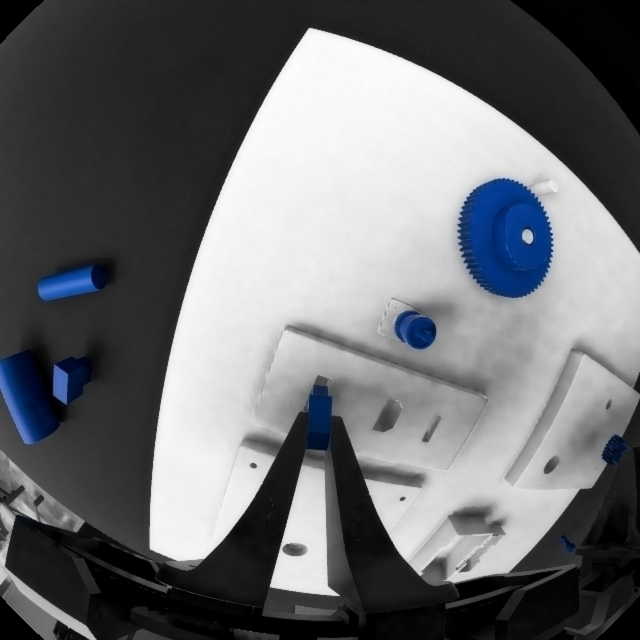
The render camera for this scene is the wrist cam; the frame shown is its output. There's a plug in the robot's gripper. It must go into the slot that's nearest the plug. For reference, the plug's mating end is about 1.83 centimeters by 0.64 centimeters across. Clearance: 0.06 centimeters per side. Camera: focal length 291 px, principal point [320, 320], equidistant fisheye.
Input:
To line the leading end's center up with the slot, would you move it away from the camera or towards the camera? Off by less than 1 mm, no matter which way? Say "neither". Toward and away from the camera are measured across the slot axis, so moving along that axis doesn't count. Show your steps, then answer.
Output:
Leading end at [318, 402], slot at [317, 395]
Gap along the axis ≈ 2.5 mm
Pushed straight in, it lands at [318, 399]
Its miss has a component of 3.8 px away from the camera
Scale that way ≈ 1.93 px/mm
Offset = 3.8 / 1.93 = 2.0 mm
So: Towards
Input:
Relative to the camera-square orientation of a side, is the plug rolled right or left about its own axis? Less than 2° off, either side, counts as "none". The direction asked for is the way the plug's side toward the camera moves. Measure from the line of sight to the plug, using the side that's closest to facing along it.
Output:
Right
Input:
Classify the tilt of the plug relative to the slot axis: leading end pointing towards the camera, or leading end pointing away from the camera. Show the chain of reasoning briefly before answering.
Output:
If it were straight, the plug would be seen about 26° from end-on
It's seen about 36° from end-on
Its rear end leans 36 - 26 = 10° away from the camera, so its leading end points towards the camera
So: Towards
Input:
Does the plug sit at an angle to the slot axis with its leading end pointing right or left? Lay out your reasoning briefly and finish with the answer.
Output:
Leading end at [318, 402]
20 mm back along its center line: [317, 430]
If it were straight, that would be at [320, 424]
The difference has a component of 3.9 px left
At about 2.53 px/mm, that's 3.9 / 2.53 = 1.5 mm
Its rear end leans asin(1.5 / 20) = 4° that way, so its leading end points right
So: Right
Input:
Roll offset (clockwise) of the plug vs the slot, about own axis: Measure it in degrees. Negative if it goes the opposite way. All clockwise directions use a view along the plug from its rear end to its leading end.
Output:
-15
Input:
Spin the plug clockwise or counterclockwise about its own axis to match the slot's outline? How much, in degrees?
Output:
Clockwise, 15°
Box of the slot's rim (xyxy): [303, 374, 333, 415]
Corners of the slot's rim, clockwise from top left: [317, 374], [333, 380], [318, 415], [303, 410]
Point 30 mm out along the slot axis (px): [321, 429]
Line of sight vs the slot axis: 25°
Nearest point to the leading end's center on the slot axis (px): [318, 398]
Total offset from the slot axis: 2.0 mm
